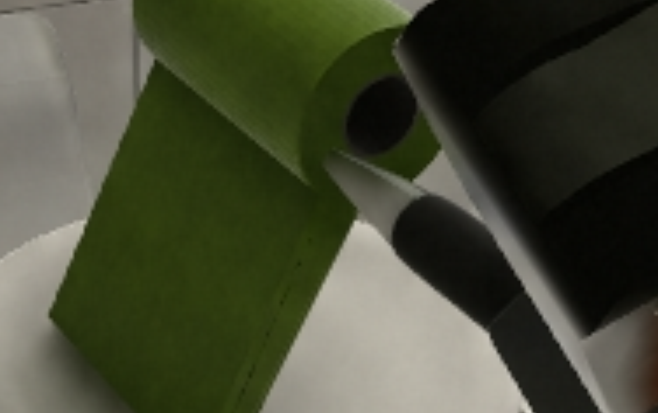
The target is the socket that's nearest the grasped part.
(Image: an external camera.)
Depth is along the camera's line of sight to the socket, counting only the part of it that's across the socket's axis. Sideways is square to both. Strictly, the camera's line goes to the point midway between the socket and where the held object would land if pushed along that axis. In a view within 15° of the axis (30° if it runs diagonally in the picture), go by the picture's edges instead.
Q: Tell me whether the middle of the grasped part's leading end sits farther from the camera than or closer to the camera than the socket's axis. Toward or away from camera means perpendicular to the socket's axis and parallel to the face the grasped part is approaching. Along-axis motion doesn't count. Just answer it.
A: Closer
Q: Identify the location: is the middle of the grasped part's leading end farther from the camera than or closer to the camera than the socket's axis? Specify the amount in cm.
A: Closer, 0.40 cm
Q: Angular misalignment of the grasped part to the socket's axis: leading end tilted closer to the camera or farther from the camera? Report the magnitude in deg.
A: Closer, 4°
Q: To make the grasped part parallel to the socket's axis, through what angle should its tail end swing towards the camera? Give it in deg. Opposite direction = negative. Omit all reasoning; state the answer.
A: +4
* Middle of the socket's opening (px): (382, 115)
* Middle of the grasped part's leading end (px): (333, 159)
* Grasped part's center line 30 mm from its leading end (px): (472, 266)
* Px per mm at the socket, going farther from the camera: 5.1
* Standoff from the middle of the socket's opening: 0.17 cm
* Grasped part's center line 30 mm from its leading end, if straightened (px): (462, 263)
